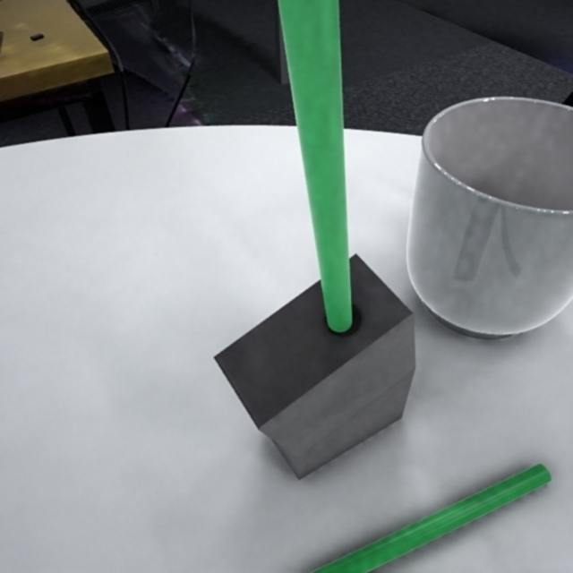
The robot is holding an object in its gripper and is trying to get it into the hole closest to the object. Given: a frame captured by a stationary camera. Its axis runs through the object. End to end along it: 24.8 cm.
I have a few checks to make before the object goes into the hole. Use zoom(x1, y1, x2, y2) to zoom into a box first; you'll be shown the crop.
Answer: zoom(270, 280, 380, 390)
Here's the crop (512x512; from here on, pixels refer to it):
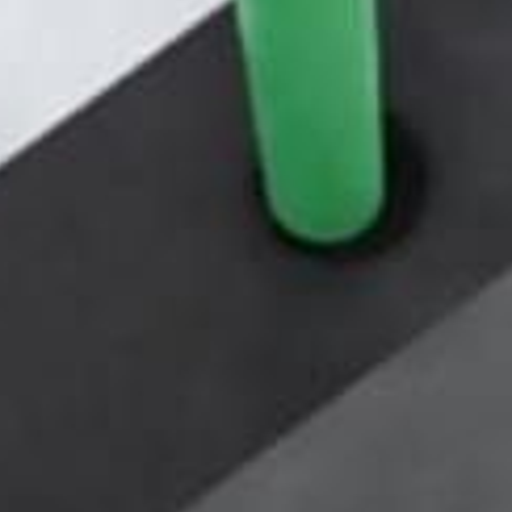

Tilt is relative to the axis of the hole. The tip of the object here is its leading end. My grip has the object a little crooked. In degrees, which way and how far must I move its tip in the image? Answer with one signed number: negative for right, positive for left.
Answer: -5.9°

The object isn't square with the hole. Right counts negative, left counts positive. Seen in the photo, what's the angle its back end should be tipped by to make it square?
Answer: 5.9°

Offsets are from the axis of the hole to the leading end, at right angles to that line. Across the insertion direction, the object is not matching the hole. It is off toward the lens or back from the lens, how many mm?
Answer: Toward the lens, 1.3 mm.

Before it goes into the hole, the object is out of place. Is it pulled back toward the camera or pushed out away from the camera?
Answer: Pulled back
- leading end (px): (324, 187)
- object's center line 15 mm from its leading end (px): (315, 92)
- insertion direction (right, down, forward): [0.24, 0.45, 0.86]
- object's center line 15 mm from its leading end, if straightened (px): (289, 93)
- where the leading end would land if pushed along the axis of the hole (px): (331, 204)
